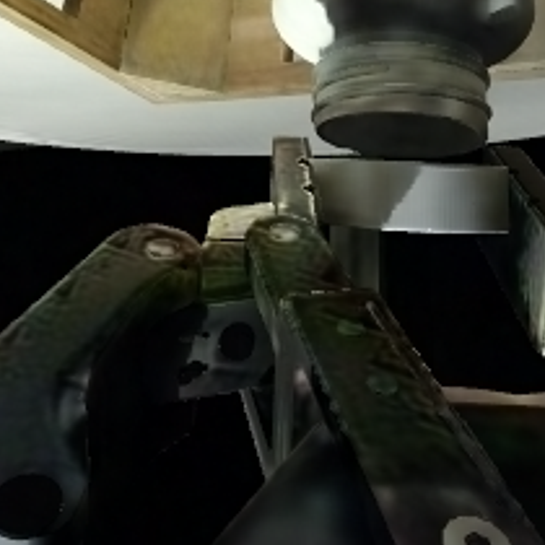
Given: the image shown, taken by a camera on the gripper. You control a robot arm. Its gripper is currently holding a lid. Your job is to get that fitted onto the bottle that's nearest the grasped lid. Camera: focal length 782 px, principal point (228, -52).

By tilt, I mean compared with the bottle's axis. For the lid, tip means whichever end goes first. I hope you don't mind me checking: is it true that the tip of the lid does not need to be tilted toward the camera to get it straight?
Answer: Yes

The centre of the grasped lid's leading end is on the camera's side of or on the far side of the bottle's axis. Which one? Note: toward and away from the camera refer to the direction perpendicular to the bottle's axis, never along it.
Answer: Camera's side
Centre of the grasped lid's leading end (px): (401, 162)
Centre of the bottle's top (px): (399, 136)
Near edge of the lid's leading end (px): (401, 161)
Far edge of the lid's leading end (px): (401, 163)
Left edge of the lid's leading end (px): (300, 158)
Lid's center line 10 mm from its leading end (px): (402, 216)
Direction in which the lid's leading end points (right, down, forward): [0.04, -0.96, 0.27]
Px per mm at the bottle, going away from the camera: 1.4
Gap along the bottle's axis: 6.0 mm
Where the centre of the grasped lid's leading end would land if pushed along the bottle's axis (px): (401, 132)
